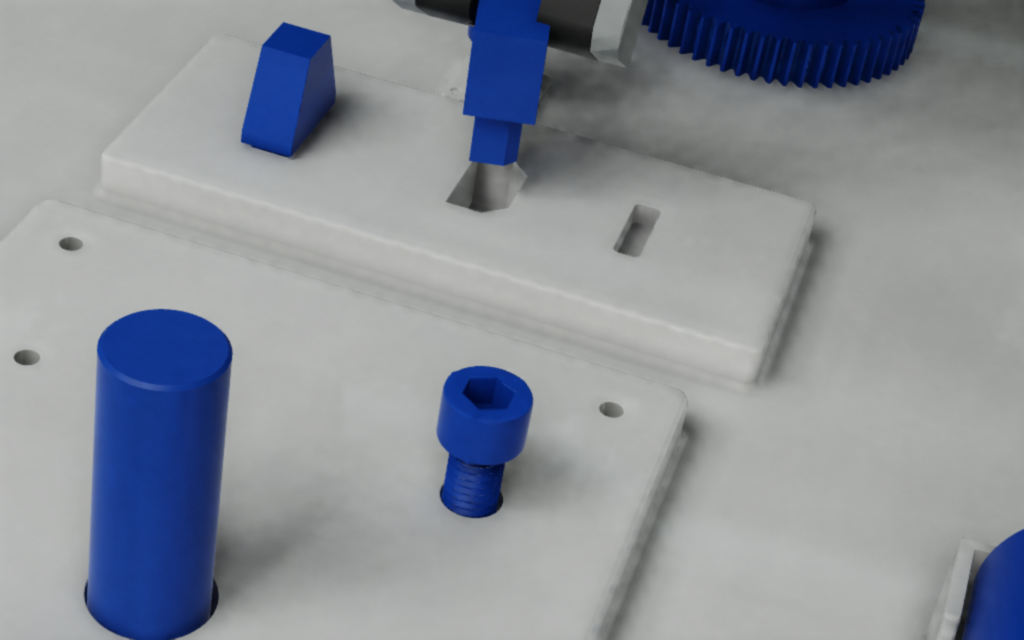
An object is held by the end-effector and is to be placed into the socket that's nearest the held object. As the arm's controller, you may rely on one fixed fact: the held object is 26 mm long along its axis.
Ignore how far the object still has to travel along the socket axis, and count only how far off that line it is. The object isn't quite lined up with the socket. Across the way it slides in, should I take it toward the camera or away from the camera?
toward
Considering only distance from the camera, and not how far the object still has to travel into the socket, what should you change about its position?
Move it closer to the camera
